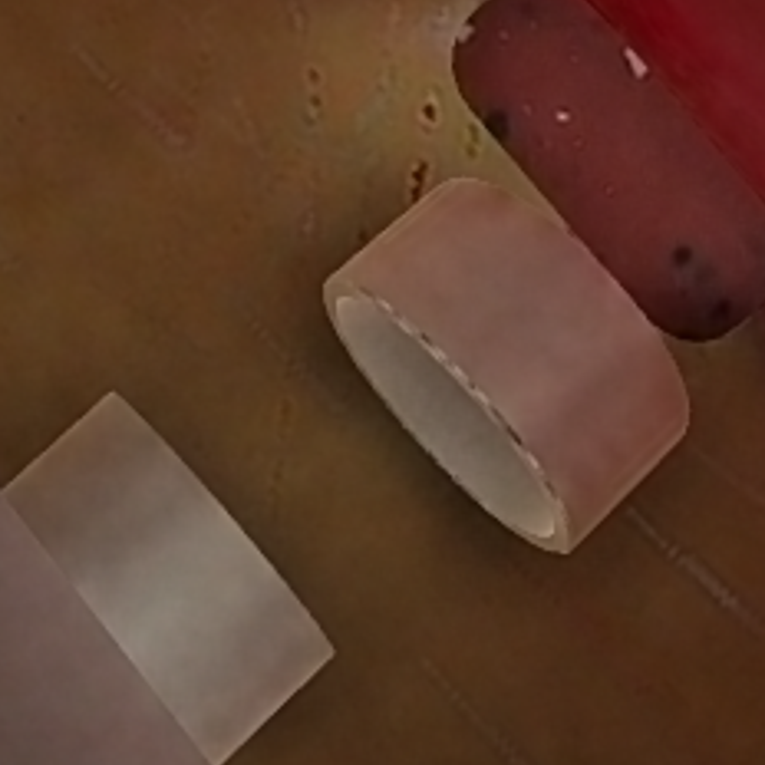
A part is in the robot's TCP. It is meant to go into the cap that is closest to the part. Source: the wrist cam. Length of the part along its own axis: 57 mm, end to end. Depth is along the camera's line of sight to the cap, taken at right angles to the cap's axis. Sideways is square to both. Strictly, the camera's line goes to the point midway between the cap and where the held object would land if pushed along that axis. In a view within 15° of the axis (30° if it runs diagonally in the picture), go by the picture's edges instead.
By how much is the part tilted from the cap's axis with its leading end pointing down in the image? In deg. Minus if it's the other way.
-1
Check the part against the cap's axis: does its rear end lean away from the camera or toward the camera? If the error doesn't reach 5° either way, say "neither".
neither
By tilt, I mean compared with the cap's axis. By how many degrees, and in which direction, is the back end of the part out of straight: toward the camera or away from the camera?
3°, away from the camera
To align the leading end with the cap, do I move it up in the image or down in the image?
down
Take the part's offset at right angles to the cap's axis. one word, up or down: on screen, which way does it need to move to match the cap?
down
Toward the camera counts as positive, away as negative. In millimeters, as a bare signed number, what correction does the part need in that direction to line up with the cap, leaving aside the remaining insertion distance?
-14.1
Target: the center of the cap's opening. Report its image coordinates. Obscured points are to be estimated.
(440, 415)
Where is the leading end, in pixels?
(219, 519)
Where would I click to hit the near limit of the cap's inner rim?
(469, 392)
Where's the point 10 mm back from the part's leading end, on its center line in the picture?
(125, 607)
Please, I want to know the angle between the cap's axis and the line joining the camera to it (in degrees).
77°
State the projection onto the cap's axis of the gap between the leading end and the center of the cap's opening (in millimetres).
22.4 mm
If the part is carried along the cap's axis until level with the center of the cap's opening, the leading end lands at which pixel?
(421, 336)
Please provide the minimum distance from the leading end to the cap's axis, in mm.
15.2 mm
